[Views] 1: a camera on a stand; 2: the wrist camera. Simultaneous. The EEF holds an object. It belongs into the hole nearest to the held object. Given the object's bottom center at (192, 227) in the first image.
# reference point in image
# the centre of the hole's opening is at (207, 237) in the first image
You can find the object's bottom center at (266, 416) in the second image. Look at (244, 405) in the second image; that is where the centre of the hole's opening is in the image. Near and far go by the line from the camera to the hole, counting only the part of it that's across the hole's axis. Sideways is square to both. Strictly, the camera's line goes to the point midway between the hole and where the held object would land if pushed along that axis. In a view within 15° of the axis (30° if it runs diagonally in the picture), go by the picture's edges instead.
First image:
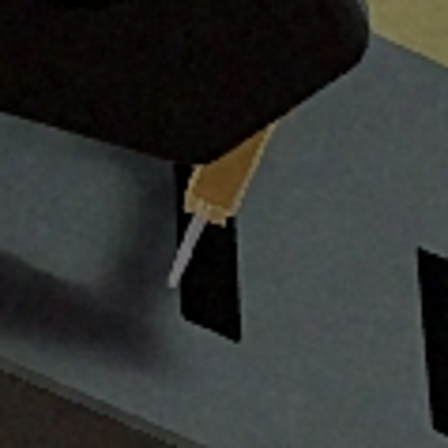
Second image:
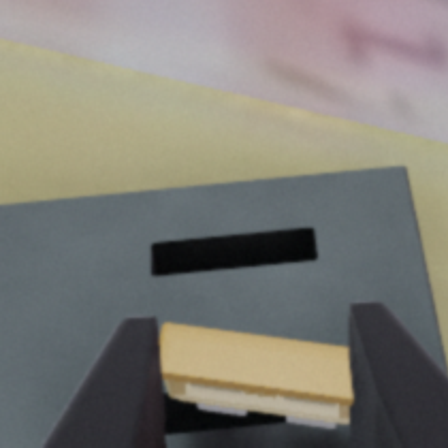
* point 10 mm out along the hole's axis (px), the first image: (289, 126)
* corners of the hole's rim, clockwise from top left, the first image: (173, 134), (232, 161), (242, 344), (180, 317)
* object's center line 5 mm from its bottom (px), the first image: (220, 167)
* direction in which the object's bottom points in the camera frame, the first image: [-0.34, 0.73, 0.59]
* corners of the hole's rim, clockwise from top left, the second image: (152, 394), (333, 376), (338, 417), (152, 436)
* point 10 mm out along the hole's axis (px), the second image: (237, 357)
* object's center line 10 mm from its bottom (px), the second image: (262, 386)
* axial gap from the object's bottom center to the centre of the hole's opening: 1.7 mm
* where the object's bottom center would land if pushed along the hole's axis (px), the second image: (267, 423)
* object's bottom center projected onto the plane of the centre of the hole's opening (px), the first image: (178, 246)

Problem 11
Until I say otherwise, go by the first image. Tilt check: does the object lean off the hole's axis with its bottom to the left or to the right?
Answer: right

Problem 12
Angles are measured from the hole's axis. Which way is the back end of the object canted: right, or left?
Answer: It's canted left.

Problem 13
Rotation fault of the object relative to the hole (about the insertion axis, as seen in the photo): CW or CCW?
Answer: CW

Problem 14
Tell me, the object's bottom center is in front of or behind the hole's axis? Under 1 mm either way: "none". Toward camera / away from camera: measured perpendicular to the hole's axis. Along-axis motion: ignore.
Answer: in front

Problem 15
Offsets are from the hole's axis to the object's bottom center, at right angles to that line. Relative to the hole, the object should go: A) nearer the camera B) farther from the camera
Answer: B

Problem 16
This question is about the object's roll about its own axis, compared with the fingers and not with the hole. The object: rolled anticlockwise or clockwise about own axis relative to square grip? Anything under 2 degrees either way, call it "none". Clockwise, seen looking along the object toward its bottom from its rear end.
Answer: clockwise
